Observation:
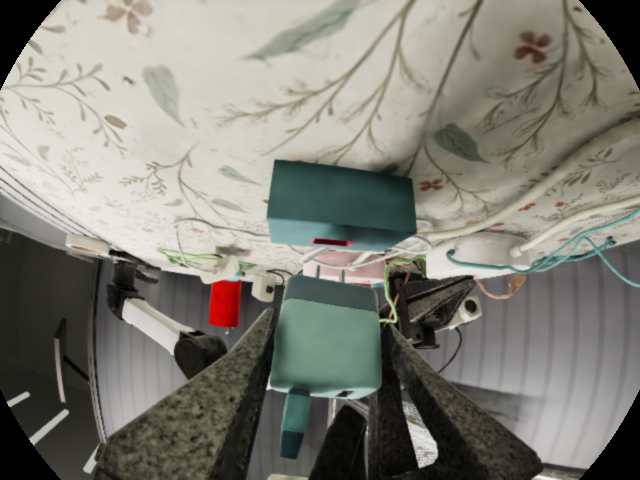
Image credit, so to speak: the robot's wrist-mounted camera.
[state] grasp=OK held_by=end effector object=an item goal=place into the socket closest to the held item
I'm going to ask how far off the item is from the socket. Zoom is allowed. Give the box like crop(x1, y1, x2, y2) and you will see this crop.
crop(230, 230, 390, 390)
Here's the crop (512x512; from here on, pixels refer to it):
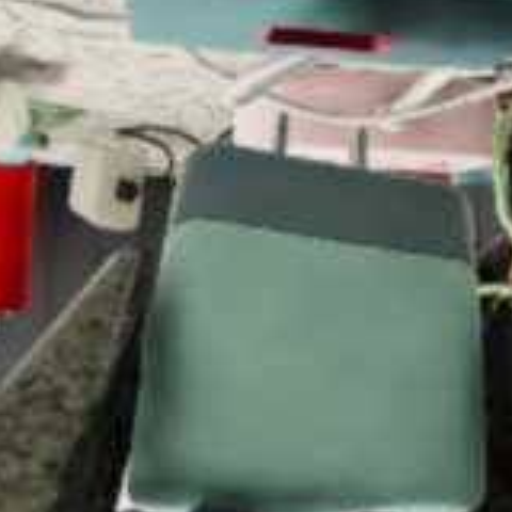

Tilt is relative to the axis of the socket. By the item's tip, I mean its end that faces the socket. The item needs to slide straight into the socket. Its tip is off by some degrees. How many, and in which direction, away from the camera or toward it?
32 degrees, away from the camera.

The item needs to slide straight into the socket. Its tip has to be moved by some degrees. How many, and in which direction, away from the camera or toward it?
32 degrees, toward the camera.

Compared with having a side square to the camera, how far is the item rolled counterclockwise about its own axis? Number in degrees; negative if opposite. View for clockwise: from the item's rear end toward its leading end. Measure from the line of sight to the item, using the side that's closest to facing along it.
-13

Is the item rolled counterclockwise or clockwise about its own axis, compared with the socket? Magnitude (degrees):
2° clockwise
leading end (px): [319, 127]
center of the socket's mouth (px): [325, 40]
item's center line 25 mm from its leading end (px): [312, 261]
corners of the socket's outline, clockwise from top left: [273, 26], [390, 36], [373, 52], [264, 43]
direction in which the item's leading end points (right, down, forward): [0.06, -0.68, 0.73]
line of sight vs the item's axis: 50°
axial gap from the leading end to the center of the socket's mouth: 14.2 mm
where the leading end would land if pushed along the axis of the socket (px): [323, 41]
